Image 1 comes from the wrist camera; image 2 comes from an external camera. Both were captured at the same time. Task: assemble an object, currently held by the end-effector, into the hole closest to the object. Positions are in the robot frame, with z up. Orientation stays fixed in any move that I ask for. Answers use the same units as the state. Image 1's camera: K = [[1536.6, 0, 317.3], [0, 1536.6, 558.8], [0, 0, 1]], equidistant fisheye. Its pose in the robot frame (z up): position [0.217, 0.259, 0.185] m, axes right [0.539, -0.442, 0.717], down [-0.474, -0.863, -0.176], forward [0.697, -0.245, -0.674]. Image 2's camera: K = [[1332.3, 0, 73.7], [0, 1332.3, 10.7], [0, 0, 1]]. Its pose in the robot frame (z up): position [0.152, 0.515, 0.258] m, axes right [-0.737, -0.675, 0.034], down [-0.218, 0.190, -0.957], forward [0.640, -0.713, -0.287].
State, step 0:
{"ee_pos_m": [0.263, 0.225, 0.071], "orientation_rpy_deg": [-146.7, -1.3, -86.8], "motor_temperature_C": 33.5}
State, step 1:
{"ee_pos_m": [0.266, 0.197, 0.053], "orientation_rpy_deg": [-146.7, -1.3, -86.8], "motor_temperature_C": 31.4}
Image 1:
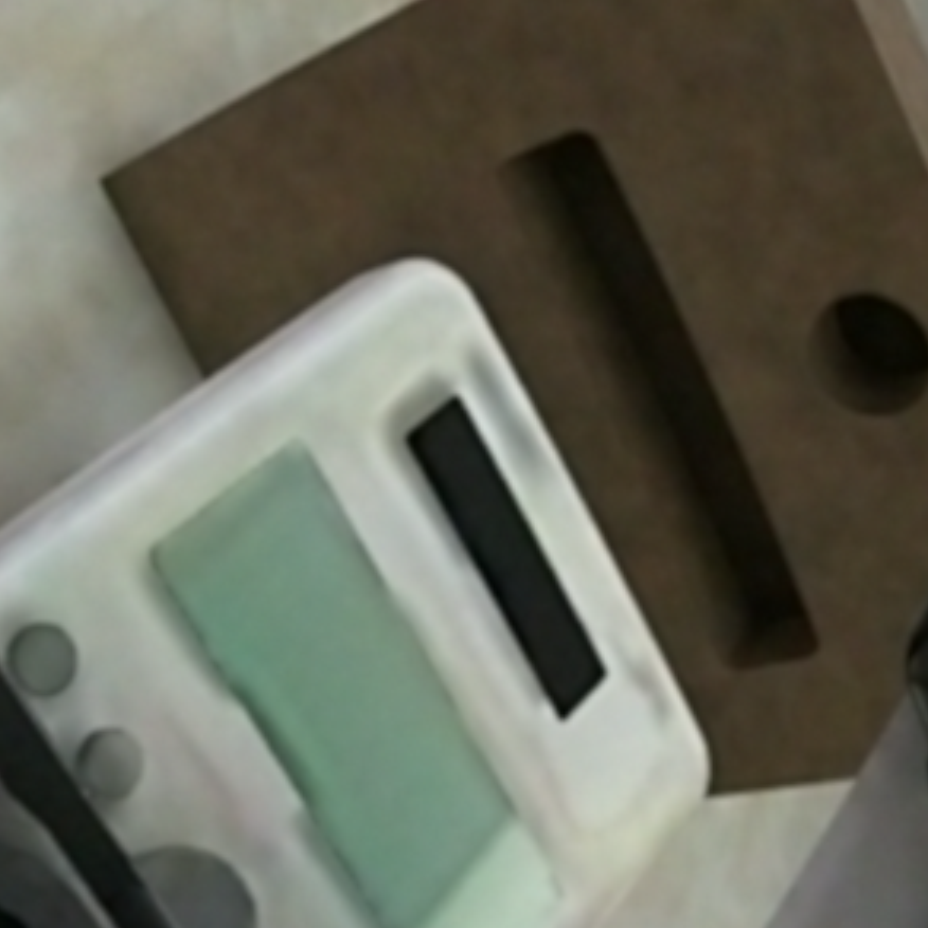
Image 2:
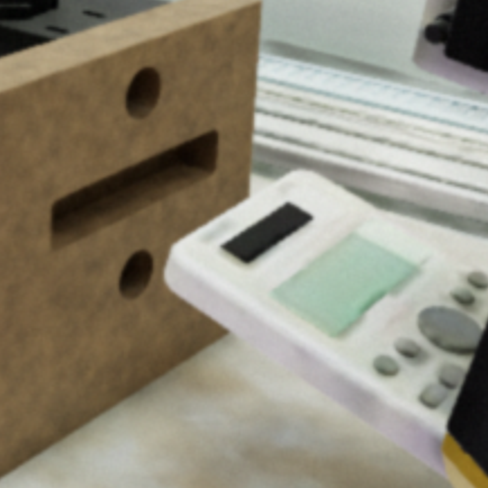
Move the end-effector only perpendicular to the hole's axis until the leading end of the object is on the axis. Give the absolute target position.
[0.266, 0.196, 0.051]

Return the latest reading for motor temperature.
31.4 C
